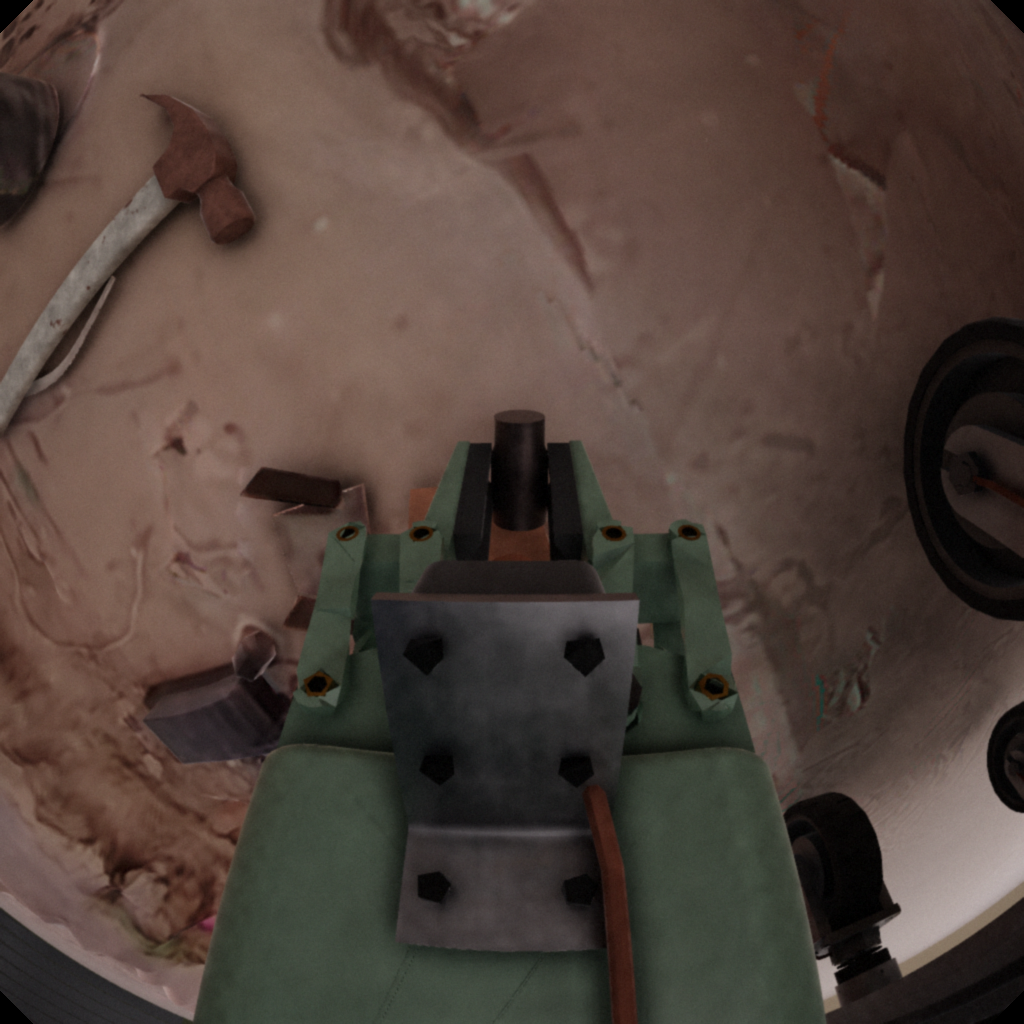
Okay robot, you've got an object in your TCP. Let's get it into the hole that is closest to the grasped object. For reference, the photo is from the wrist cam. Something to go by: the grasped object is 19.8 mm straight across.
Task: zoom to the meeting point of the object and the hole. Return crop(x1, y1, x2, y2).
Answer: crop(340, 370, 630, 660)
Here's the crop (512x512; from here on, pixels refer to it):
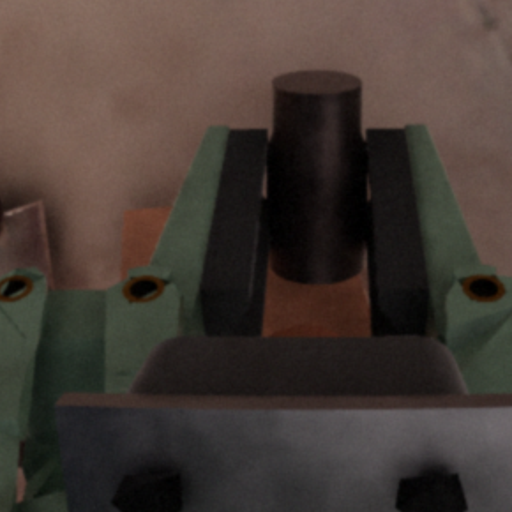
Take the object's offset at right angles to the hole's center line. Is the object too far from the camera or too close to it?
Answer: Too far from the camera, by 1.8 mm.
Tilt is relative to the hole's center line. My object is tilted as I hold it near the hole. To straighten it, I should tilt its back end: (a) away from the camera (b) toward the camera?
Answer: b
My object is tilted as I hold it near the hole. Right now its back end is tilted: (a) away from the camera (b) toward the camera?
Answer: a
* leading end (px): (317, 261)
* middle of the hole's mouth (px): (305, 357)
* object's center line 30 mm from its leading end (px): (316, 121)
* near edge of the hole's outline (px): (304, 392)
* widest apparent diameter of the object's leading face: 97 px
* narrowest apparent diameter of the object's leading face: 45 px
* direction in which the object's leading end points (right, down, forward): [0.01, 0.89, 0.45]
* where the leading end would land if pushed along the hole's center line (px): (314, 351)
